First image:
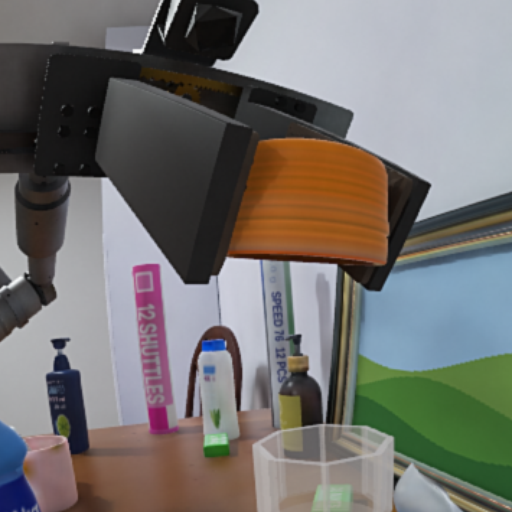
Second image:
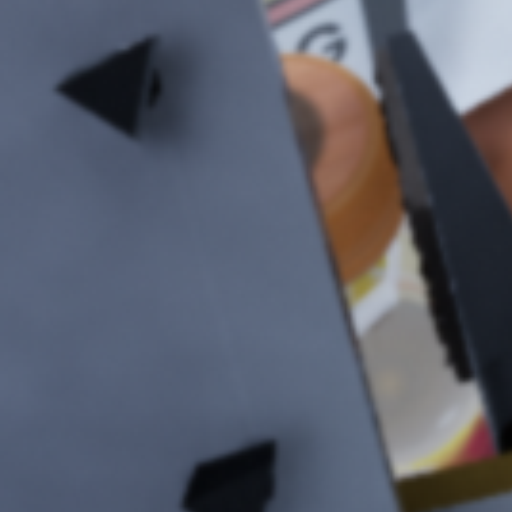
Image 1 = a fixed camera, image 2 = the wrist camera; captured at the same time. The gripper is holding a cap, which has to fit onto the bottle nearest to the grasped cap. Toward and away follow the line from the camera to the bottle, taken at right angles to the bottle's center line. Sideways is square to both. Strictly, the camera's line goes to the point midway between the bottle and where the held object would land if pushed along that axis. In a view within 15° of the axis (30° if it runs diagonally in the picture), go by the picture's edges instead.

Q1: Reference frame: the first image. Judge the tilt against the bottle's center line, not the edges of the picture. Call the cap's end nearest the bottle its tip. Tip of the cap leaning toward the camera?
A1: No
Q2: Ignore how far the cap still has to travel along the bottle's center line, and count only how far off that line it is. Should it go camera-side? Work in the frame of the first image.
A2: Yes.
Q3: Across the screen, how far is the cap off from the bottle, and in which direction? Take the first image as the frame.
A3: 2.2 mm to the left
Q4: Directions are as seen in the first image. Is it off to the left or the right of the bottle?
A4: left
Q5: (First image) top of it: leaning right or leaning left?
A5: right
